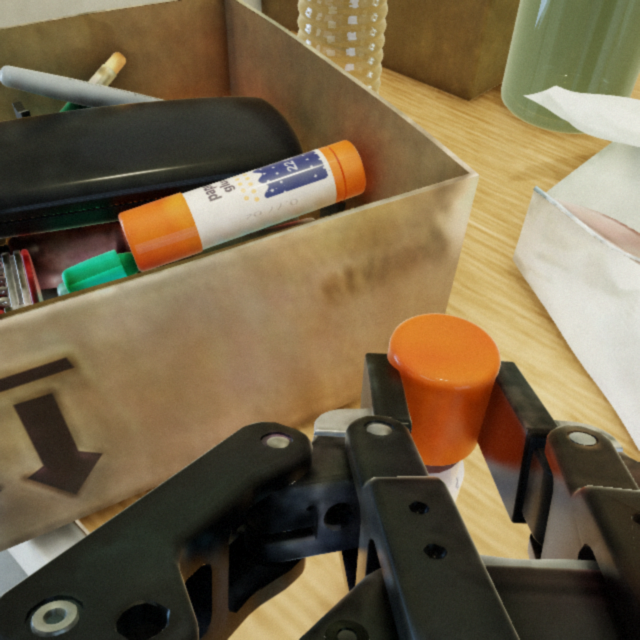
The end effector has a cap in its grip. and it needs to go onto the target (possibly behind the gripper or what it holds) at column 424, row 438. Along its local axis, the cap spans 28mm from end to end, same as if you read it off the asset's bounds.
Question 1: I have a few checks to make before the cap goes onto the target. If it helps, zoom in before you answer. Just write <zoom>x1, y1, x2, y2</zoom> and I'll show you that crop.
<zoom>330, 300, 570, 540</zoom>
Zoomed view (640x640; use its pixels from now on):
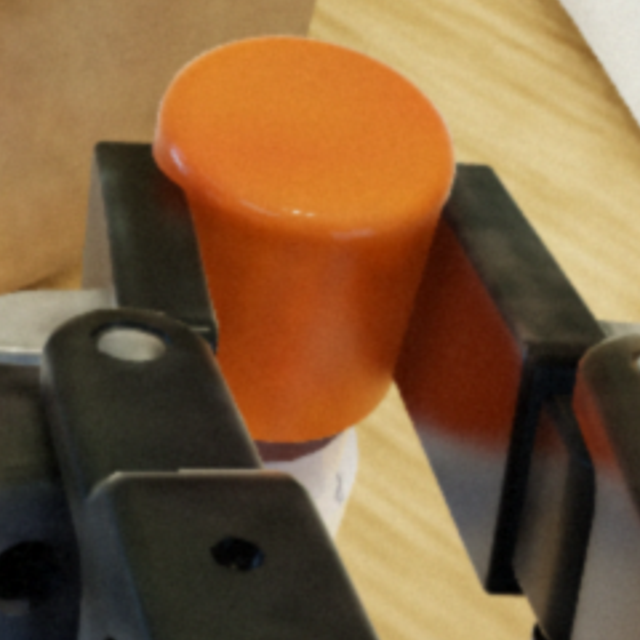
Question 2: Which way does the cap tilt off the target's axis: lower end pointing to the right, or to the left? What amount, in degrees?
0°
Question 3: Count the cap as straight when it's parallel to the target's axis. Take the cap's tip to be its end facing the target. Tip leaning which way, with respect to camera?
Toward the camera.
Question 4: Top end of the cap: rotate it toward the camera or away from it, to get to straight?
Toward
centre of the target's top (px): [252, 370]
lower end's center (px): [259, 335]
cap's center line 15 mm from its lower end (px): [285, 226]
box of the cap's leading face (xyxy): [123, 237, 396, 444]
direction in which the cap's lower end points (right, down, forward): [-0.06, 0.77, 0.64]
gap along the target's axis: 5.9 mm
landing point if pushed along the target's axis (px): [250, 370]
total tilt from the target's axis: 5°
